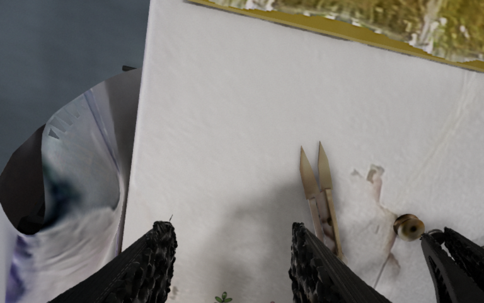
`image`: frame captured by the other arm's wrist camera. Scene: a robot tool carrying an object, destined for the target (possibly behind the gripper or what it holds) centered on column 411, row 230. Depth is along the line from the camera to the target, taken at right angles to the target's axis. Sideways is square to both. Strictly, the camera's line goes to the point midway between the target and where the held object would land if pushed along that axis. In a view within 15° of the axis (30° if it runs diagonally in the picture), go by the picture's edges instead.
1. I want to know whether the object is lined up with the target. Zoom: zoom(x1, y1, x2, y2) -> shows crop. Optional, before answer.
zoom(370, 180, 470, 280)
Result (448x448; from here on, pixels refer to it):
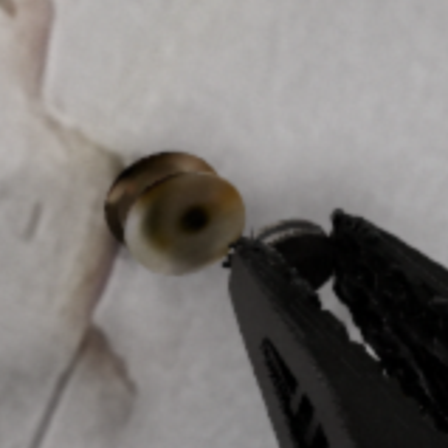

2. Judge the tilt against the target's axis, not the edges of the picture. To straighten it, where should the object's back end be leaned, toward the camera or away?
It should be leaned toward the camera.

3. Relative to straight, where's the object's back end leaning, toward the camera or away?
It's leaning away from the camera.

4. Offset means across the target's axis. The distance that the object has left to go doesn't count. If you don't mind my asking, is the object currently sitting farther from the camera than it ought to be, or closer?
farther

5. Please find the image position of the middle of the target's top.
[186, 225]

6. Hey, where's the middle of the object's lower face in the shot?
[279, 252]

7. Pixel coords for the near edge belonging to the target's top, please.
[148, 190]

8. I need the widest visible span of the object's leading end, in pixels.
98 px

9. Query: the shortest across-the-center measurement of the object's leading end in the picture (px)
61 px

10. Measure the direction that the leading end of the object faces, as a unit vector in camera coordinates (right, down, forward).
[-0.05, -0.45, 0.89]

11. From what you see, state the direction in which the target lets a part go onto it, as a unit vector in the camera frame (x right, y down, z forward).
[0.00, -0.30, 0.95]

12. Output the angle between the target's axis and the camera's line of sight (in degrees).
44°

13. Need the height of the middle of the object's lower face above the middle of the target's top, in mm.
15.5 mm

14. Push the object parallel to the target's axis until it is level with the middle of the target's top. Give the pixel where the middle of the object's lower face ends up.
[228, 206]

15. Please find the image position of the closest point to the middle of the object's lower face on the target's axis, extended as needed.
[234, 272]
